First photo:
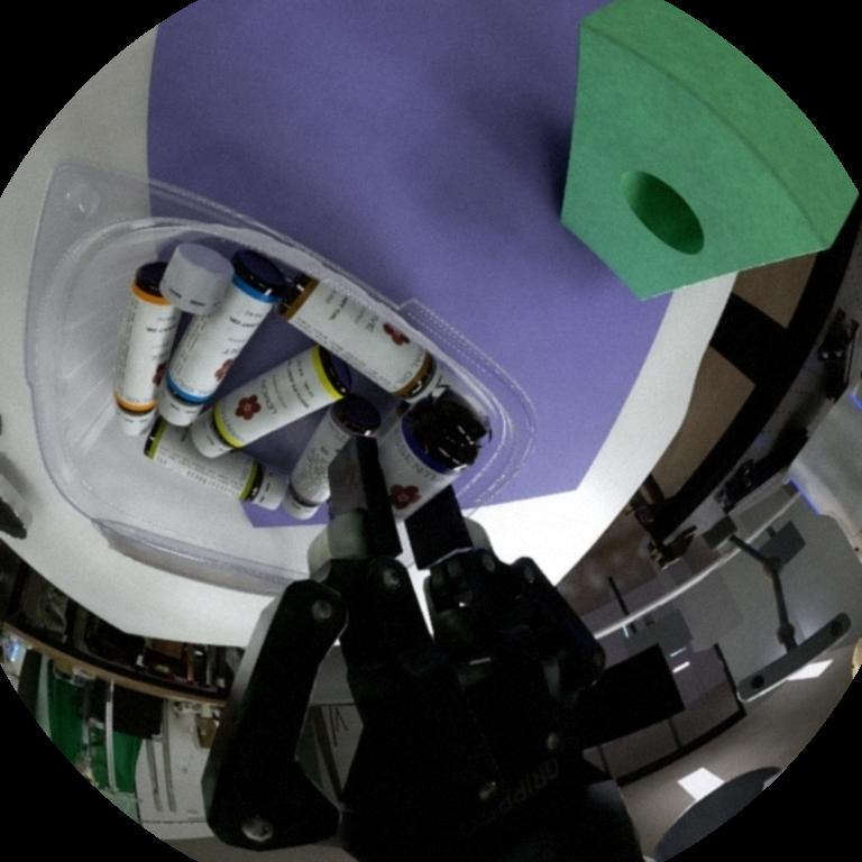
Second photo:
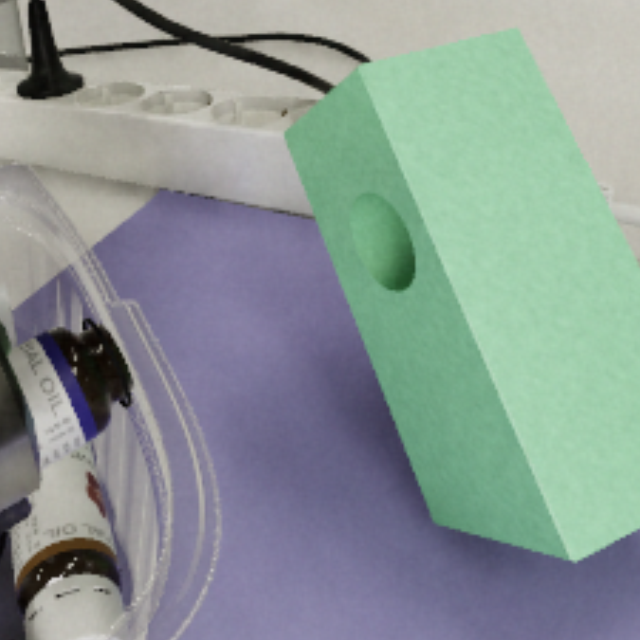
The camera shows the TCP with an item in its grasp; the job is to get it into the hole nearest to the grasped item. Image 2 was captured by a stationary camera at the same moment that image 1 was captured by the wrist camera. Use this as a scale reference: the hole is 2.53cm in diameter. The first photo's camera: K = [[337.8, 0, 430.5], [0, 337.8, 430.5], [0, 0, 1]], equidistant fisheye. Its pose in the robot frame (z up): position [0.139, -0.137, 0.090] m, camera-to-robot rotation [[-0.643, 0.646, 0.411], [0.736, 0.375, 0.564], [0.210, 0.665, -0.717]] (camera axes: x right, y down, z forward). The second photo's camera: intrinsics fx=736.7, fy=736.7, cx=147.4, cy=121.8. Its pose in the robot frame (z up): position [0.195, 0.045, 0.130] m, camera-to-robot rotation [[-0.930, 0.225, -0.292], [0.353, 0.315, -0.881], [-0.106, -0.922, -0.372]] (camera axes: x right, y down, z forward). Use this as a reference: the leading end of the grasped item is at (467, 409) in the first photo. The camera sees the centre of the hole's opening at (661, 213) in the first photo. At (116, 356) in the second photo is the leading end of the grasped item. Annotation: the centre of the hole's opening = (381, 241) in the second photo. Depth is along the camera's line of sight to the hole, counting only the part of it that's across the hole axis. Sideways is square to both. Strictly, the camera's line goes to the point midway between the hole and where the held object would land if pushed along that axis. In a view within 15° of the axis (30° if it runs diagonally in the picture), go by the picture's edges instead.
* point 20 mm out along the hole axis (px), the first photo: (611, 264)
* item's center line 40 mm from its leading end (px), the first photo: (391, 483)
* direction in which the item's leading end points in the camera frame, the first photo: [0.57, -0.59, -0.57]
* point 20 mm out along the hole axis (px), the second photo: (311, 264)
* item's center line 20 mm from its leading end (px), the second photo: (32, 404)
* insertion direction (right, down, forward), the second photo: [0.93, -0.22, 0.29]
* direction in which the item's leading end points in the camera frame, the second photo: [0.86, -0.39, 0.34]
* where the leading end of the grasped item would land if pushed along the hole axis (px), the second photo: (391, 264)
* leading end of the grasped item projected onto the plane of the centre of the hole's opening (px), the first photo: (655, 221)

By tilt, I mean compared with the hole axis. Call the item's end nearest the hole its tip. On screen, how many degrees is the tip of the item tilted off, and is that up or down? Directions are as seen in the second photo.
10.7°, up

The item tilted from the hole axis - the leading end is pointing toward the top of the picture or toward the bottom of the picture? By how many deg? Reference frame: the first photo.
0.0 degrees
